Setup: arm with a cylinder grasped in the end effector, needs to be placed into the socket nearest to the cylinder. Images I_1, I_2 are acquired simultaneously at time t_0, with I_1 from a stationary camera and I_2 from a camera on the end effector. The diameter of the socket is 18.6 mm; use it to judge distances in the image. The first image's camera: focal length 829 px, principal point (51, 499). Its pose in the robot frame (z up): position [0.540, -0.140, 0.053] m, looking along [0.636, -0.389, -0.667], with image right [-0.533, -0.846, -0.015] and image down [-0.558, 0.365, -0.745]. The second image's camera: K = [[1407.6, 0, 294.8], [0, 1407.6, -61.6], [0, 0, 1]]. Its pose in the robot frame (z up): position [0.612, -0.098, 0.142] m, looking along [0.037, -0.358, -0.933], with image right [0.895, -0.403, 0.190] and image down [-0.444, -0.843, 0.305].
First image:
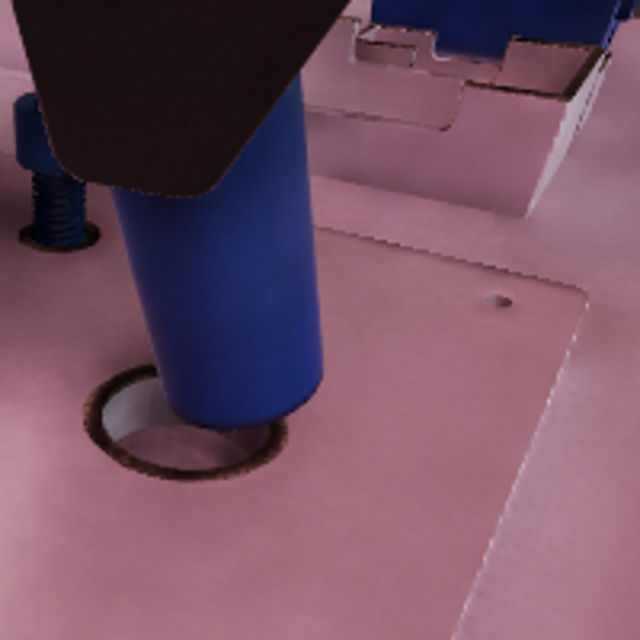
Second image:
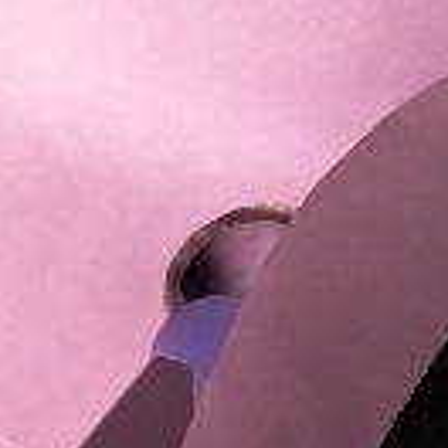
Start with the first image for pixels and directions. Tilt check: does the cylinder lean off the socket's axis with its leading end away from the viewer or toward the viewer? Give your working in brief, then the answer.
If it were straight, the cylinder would be seen about 57° from end-on
It's seen about 49° from end-on
Its rear end leans 57 - 49 = 8° toward the viewer, so its leading end points away from the viewer
Answer: Away

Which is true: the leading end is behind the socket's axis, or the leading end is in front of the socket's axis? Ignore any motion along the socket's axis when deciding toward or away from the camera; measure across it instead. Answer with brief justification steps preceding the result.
The first image: leading end at (241, 378), socket at (185, 416)
The second image: leading end at (218, 362), socket at (257, 290)
Let g be the gap along the axis, d the offset away from the first image's camera, and s the offset to the right in the first image
s ≈ 5.2 mm
In the first image it looks 4.3 mm out along the axis: 0.81 g + 0.58 d - 0.02 s = 4.3
In the second image it looks -6.6 mm across the axis (right is positive): 0.82 d - 0.57 s = -6.6
Solving: g = 8.6 mm, d = -4.4 mm
Answer: In front

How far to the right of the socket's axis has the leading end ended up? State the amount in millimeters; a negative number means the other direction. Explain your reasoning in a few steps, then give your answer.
Leading end at (241, 378), socket at (185, 416)
Gap along the axis ≈ 8.6 mm
Pushed straight in, it lands at (230, 446)
Its miss has a component of 48.8 px to the right
Scale that way ≈ 9.33 px/mm
Offset = 48.8 / 9.33 = 5.2 mm
Answer: 5.2

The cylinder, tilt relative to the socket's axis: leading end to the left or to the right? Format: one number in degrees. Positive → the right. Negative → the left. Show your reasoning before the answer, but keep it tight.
Leading end at (241, 378)
20 mm back along its center line: (210, 196)
If it were straight, that would be at (275, 176)
The difference has a component of 61.4 px to the left
At about 12.27 px/mm, that's 61.4 / 12.27 = 5.0 mm
Its rear end leans asin(5.0 / 20) = 14° that way, so its leading end points to the right
Answer: 14
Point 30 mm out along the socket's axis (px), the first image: (217, 137)
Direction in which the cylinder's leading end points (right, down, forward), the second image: [-0.13, -0.02, 0.99]
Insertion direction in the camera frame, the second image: [-0.19, -0.31, 0.93]
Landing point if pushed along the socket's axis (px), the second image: (208, 320)

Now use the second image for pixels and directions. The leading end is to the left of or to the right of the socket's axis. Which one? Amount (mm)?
6.5 mm left

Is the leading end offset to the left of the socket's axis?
Yes

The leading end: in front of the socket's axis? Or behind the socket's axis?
Behind

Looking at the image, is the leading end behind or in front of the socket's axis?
Behind
